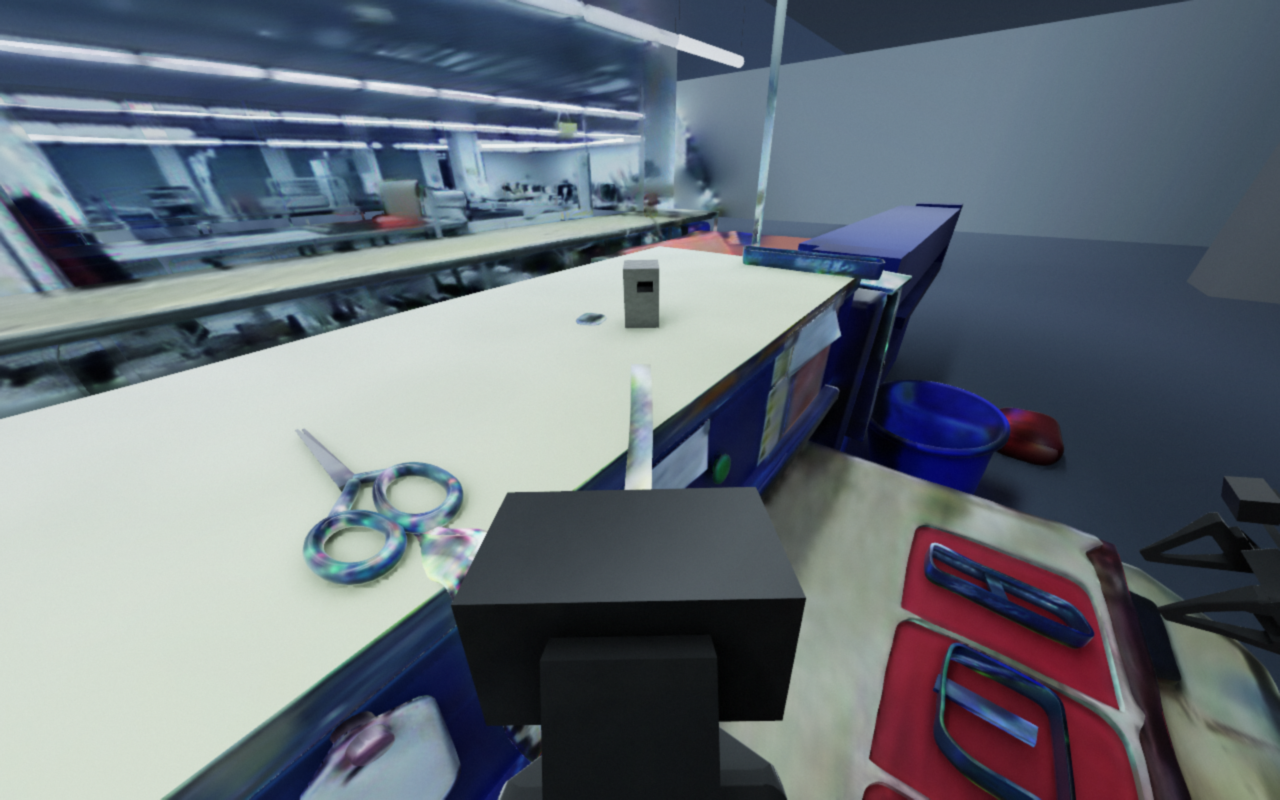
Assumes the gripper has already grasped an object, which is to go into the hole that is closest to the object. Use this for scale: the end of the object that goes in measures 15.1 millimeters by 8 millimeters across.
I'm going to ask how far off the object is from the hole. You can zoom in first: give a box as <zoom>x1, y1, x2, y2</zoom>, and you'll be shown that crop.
<zoom>550, 240, 730, 420</zoom>
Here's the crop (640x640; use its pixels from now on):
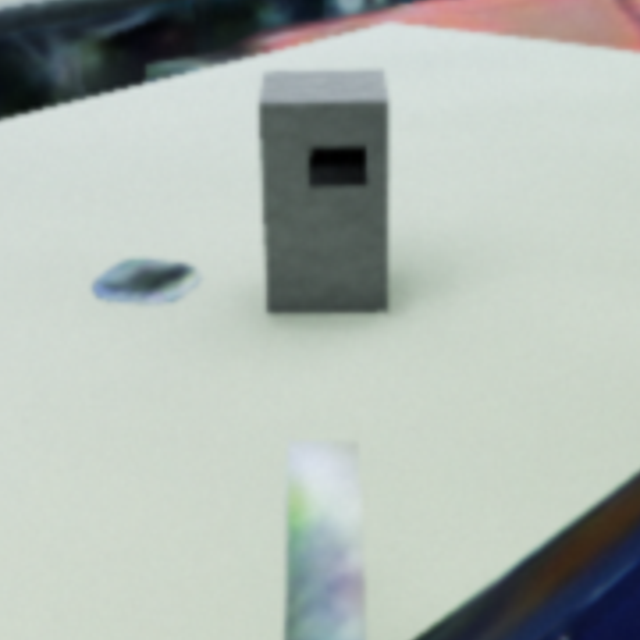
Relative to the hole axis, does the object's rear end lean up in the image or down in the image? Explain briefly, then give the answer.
Leading end at [321, 454]
30 mm back along its center line: [324, 551]
If it were straight, that would be at [321, 520]
The difference has a component of 33.5 px down in the image
At about 4.4 px/mm, that's 33.5 / 4.4 = 7.6 mm
Its rear end leans asin(7.6 / 30) = 15° that way, so its leading end points up in the image
Final answer: Down
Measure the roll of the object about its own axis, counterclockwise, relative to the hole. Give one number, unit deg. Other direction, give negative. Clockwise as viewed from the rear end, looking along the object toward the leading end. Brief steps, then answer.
Across its leading end, its midline runs from [287, 452] to [356, 456]
Matched to the hole, that would run from [287, 455] to [356, 453]
So it's rolled about 6° clockwise
Final answer: -6
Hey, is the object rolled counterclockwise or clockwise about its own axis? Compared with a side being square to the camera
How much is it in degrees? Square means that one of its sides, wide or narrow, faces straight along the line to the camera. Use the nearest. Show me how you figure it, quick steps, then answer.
Across its leading end, its midline runs from [287, 452] to [356, 456]
Square to the camera, that would run from [287, 455] to [356, 453]
So it's rolled about 6° clockwise
Final answer: 6 degrees clockwise
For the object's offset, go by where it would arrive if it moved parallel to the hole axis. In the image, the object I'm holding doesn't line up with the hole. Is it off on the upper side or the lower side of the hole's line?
lower
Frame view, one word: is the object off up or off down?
down
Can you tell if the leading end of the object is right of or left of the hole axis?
Left
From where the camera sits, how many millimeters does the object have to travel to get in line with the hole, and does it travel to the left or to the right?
5.4 mm, to the right
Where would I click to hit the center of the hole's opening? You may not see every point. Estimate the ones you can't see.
[338, 167]
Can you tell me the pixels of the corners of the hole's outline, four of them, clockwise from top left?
[308, 148], [368, 146], [368, 185], [309, 186]
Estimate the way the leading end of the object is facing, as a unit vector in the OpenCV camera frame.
[-0.01, -0.71, 0.71]
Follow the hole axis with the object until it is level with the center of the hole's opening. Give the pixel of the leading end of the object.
[323, 180]
